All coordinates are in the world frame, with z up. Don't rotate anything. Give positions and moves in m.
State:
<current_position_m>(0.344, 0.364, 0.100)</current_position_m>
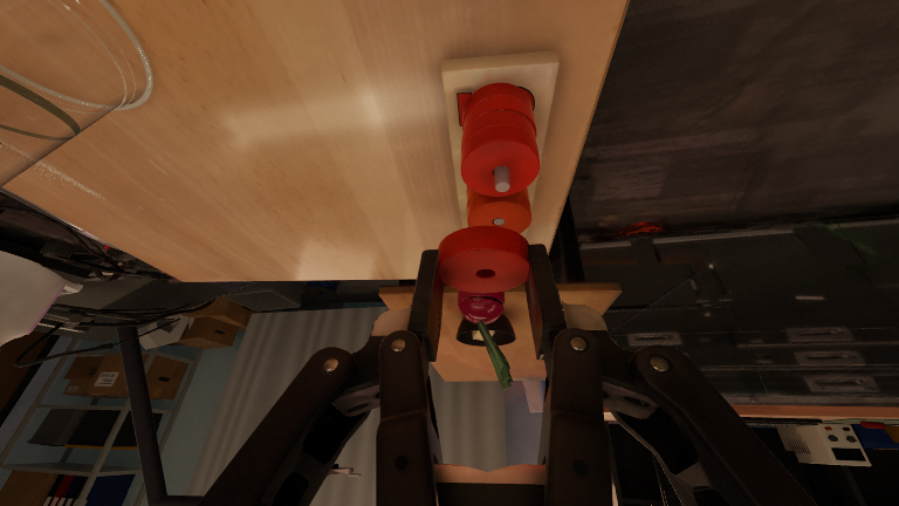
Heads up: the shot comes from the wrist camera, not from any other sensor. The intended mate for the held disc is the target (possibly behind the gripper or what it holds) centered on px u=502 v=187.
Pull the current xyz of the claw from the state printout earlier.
(0.344, 0.364, 0.100)
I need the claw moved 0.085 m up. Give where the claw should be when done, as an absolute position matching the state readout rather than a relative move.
(0.344, 0.364, 0.185)
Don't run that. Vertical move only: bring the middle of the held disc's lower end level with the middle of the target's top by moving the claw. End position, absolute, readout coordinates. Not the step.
(0.344, 0.364, 0.066)
